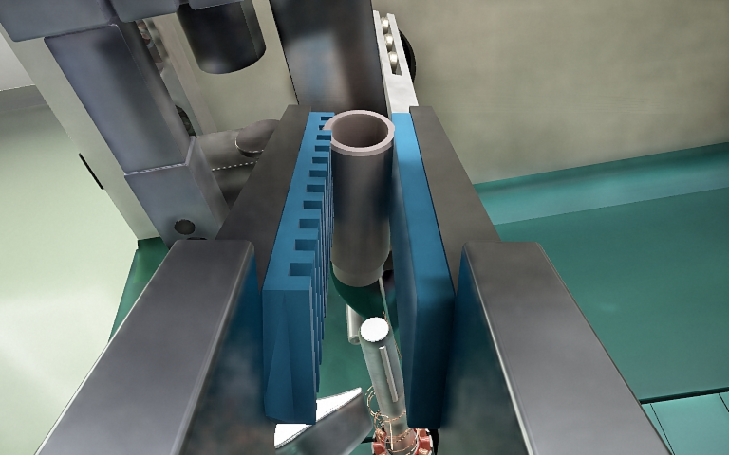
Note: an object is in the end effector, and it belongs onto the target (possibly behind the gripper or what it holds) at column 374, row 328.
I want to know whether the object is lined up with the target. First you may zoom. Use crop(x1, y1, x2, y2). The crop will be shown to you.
crop(190, 80, 520, 410)
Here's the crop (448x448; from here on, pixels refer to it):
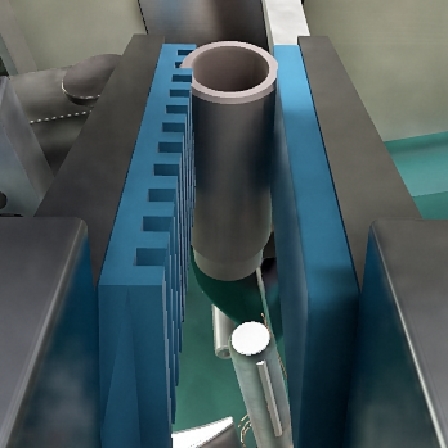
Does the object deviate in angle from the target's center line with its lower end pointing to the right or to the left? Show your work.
Lower end at [228, 254]
30 mm back along its center line: [229, 72]
If it were straight, that would be at [182, 74]
The difference has a component of 46.3 px to the right
At about 9.38 px/mm, that's 46.3 / 9.38 = 4.9 mm
Its top leans asin(4.9 / 30) = 9° that way, so its lower end points to the left
So: Left
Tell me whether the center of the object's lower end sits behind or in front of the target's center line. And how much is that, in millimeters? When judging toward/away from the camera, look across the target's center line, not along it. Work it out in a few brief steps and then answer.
Lower end at [228, 254], target at [250, 337]
Gap along the axis ≈ 20.7 mm
Pushed straight on, it lands at [249, 339]
Its miss has a component of 1.5 px toward the viewer
Scale that way ≈ 5.37 px/mm
Offset = 1.5 / 5.37 = 0.3 mm
So: 0.3 mm in front
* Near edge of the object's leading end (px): [234, 281]
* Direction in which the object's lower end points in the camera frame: [-0.01, 0.70, 0.71]
